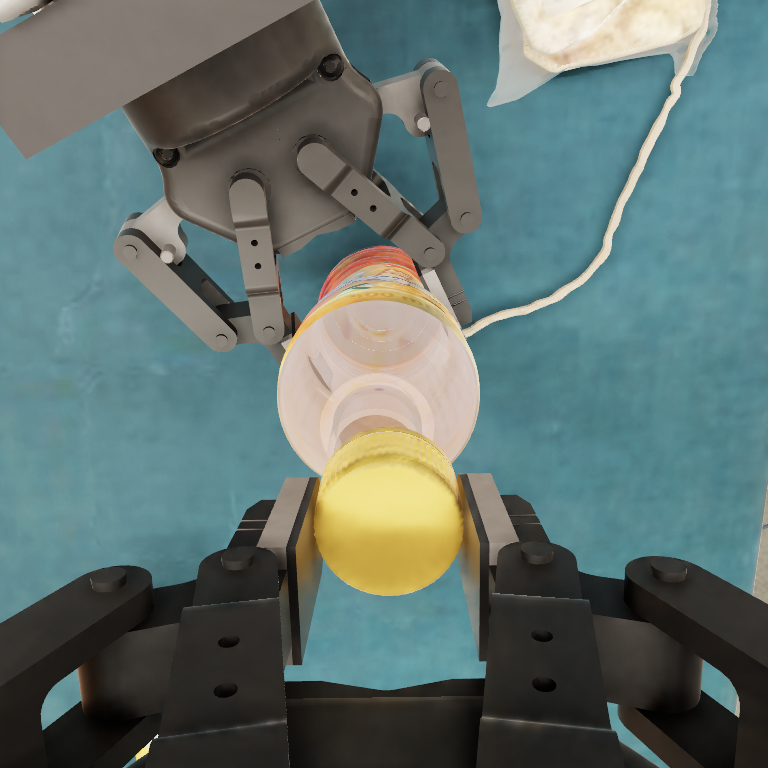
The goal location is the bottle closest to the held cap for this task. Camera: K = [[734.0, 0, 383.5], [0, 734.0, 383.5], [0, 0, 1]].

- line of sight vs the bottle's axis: 22 degrees
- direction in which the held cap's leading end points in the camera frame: [0.00, -0.21, 0.98]
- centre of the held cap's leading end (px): [388, 492]
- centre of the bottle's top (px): [376, 455]
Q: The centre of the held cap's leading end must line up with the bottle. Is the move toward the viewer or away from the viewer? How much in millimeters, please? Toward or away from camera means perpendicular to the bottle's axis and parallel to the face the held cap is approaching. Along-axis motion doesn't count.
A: 1.9 mm away
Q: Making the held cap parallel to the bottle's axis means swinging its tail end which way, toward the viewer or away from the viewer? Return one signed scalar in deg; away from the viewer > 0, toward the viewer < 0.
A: 4
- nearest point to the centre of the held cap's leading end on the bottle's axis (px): [373, 499]
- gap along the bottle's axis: 26.7 mm
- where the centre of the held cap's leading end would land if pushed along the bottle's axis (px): [389, 448]
